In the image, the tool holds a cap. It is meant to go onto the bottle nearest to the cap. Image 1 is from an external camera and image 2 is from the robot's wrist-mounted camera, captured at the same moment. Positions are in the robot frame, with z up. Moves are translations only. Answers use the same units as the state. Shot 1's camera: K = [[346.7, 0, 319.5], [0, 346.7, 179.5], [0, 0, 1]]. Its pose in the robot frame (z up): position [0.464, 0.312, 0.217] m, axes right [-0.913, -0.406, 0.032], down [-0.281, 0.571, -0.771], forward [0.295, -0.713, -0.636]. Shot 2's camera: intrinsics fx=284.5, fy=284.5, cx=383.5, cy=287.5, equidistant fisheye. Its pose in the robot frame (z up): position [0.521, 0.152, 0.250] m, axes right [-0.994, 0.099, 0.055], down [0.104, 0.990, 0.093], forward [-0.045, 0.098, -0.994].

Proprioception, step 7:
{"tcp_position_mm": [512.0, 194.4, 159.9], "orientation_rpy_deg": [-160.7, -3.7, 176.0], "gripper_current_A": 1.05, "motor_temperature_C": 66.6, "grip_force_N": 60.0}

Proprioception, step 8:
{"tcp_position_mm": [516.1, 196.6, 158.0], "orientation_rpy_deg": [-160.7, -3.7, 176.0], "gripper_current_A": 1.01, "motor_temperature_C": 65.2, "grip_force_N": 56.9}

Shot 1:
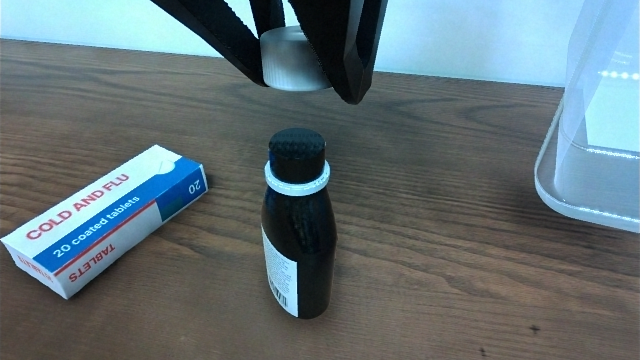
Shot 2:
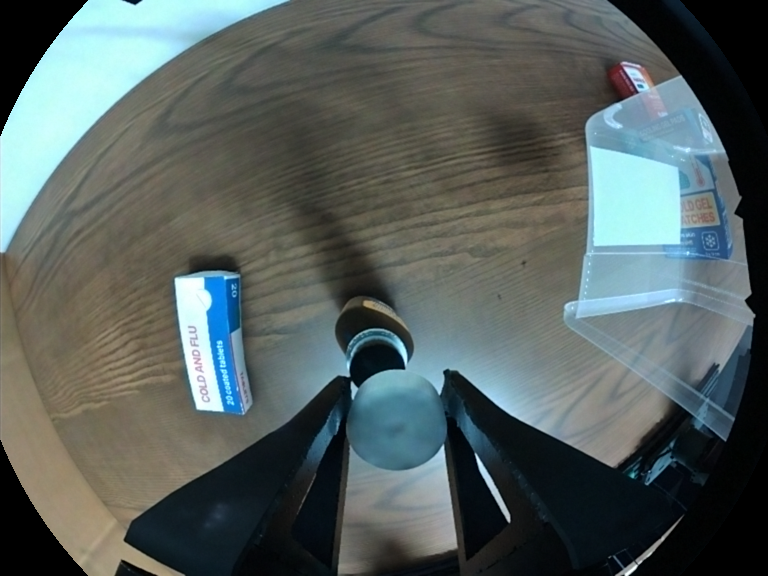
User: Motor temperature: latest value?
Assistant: 65.2 C
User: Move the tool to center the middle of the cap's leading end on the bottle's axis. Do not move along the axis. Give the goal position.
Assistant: [521.4, 193.7, 158.0]
